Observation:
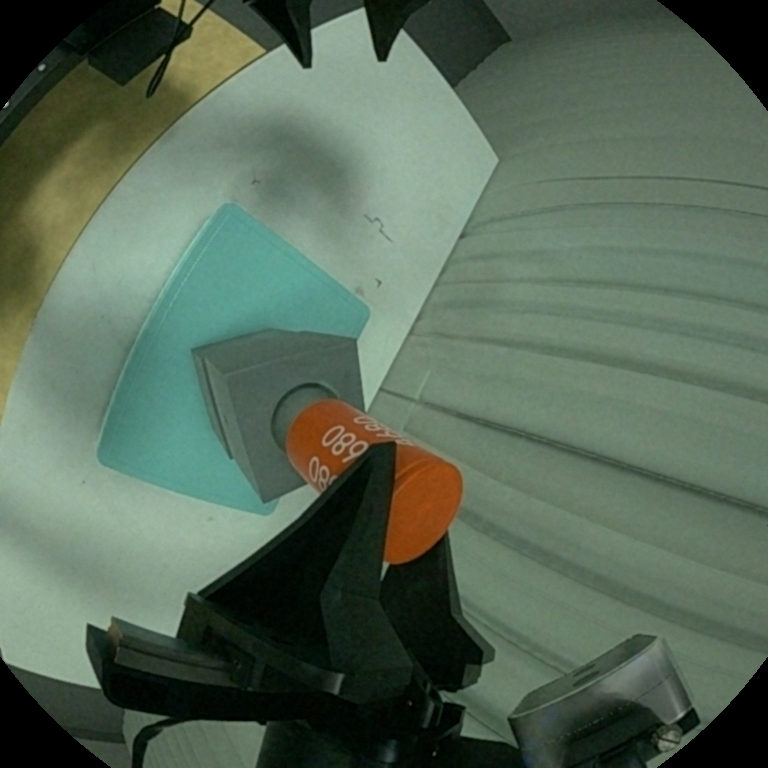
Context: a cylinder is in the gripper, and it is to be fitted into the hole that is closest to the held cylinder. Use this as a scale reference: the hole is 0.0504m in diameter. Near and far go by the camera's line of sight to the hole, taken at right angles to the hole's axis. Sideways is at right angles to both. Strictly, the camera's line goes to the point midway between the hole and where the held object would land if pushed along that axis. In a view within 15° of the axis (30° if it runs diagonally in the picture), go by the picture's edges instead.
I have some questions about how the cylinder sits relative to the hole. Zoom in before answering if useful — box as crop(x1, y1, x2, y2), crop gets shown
crop(190, 300, 470, 580)
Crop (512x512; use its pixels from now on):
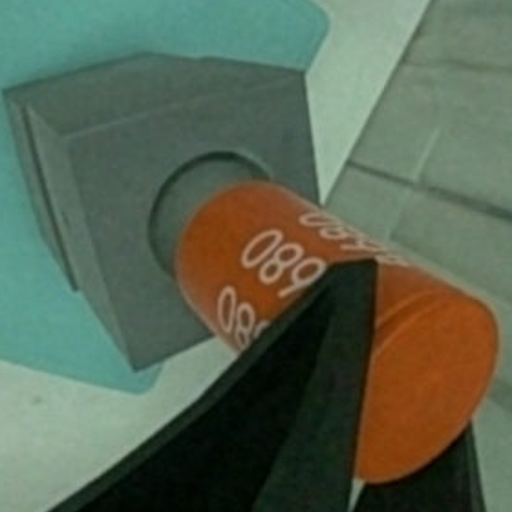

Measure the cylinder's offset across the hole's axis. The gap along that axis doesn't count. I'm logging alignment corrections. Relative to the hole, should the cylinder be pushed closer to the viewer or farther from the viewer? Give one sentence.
It should be pushed farther from the viewer.

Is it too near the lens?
Yes

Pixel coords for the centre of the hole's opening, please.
(216, 222)

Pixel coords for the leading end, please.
(245, 253)

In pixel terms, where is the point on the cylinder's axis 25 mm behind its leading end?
(288, 289)

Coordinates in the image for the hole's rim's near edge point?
(163, 185)

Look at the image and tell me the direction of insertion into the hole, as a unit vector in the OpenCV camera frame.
[-0.64, -0.20, 0.74]

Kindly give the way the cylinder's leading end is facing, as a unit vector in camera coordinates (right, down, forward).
[-0.60, -0.25, 0.76]

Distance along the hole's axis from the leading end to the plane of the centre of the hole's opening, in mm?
32.3 mm

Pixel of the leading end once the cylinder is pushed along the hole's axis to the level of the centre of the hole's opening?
(199, 222)

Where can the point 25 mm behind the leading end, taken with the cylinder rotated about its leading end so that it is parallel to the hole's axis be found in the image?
(292, 284)

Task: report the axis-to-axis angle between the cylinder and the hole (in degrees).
4°
